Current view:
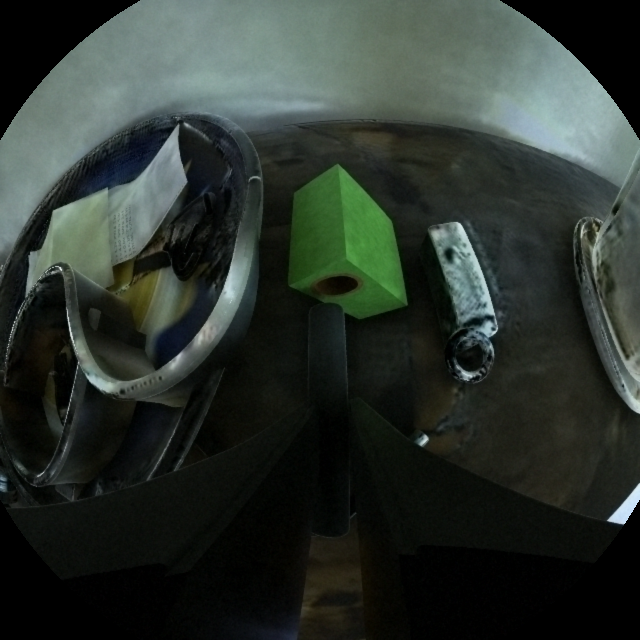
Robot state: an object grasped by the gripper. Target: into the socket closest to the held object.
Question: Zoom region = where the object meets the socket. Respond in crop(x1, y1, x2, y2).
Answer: crop(230, 250, 430, 450)
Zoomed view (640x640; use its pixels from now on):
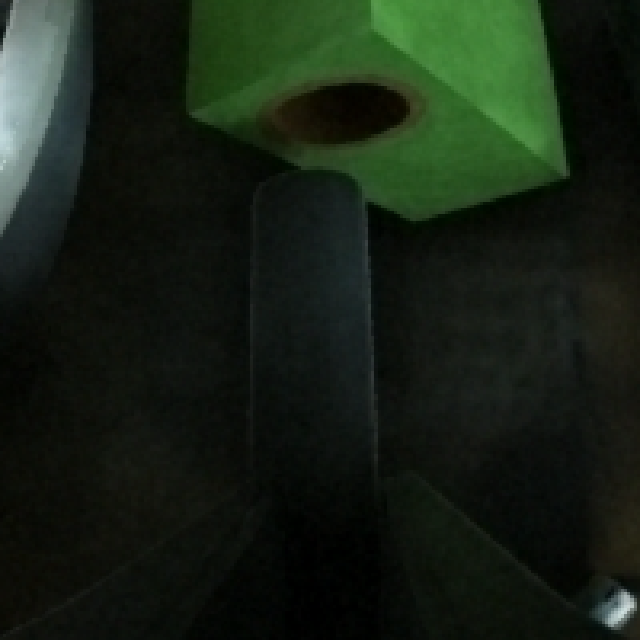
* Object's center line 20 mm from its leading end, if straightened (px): [312, 382]
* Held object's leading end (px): [308, 182]
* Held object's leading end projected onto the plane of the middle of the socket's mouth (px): [307, 130]

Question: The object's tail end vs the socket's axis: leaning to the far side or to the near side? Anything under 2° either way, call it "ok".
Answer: ok
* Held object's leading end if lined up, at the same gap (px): [343, 169]

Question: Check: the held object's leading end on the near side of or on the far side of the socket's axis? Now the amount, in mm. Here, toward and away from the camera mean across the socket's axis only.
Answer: 3.0 mm to the far side
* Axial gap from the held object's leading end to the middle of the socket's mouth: 5.8 mm
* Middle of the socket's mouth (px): [341, 115]

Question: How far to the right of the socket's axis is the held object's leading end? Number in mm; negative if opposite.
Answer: -3.5

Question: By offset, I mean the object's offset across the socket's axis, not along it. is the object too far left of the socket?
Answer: yes
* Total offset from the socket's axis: 4.6 mm
